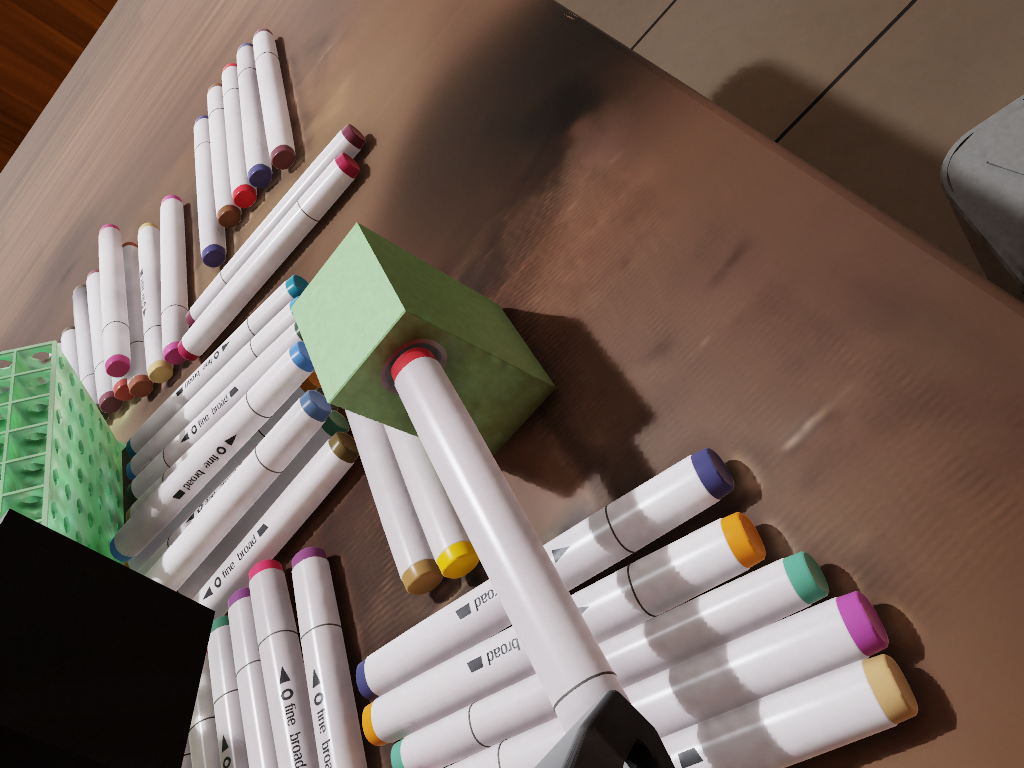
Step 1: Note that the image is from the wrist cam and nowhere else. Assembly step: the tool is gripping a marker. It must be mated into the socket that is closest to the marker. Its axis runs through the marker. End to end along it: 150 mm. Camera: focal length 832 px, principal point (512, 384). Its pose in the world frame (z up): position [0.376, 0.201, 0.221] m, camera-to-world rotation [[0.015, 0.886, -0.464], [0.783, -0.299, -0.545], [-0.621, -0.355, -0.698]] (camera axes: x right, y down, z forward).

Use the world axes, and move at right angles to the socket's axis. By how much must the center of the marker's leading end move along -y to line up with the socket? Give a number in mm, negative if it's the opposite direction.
2
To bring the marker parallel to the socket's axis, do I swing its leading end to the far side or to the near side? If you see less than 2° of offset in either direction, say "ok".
far side
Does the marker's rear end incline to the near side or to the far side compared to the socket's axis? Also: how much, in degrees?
far side, 6°
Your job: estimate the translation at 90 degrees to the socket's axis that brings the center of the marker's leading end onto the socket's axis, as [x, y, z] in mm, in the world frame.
[0.9, -1.5, -3.6]
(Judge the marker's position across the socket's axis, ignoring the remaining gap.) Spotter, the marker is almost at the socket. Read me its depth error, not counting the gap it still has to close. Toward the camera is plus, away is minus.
+4 mm
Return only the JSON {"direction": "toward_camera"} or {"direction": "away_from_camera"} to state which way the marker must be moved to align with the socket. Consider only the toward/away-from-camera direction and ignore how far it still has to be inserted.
{"direction": "away_from_camera"}
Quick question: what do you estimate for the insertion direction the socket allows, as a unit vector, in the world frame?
[-0.87, -0.49, 0.00]
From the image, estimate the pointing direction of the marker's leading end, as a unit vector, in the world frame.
[-0.89, -0.45, 0.09]
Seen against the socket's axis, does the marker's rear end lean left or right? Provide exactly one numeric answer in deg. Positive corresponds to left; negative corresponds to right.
0
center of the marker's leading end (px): (411, 363)
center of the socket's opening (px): (413, 367)
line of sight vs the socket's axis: 43°
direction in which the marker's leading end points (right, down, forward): [-0.43, -0.68, 0.59]
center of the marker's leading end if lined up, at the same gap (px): (415, 371)
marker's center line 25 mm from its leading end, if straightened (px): (438, 415)
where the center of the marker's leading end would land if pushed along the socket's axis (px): (409, 359)
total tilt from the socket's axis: 6°
